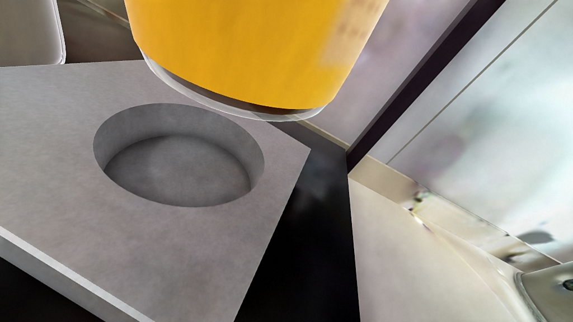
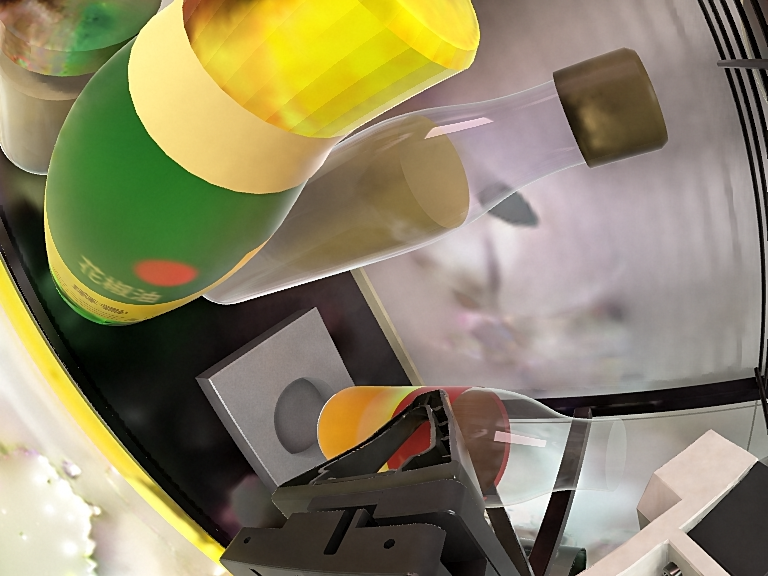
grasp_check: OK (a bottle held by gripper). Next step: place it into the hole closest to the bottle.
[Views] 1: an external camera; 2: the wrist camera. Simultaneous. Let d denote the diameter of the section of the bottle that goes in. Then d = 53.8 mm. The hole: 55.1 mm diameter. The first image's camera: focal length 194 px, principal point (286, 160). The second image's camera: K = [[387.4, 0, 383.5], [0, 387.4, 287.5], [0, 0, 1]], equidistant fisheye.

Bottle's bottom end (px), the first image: (246, 73)
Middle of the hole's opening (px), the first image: (195, 144)
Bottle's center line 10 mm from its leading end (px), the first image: (254, 37)
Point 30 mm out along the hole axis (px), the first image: (213, 66)
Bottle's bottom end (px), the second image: (351, 428)
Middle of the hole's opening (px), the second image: (309, 417)
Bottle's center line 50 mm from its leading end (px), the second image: (407, 437)
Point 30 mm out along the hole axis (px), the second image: (339, 421)
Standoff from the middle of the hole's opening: 31.9 mm
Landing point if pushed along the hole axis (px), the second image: (319, 423)
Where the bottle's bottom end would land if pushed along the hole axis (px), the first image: (221, 151)
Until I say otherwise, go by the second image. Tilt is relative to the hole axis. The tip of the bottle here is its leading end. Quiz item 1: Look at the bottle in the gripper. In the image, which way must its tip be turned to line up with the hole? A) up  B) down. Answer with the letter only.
B
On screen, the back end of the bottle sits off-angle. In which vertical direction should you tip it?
Up
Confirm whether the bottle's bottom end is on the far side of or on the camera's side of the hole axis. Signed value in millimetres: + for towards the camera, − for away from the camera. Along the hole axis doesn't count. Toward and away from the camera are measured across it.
-8.9
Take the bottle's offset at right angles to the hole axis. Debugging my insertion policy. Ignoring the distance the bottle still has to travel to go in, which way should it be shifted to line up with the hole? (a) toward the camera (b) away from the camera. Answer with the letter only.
a
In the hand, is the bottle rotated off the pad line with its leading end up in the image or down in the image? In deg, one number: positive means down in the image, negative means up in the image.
-1
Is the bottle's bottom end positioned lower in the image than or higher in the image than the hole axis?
Lower
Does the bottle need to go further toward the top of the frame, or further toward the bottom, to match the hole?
Further toward the top
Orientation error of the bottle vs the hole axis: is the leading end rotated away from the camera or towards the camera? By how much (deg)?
Away, 8 degrees
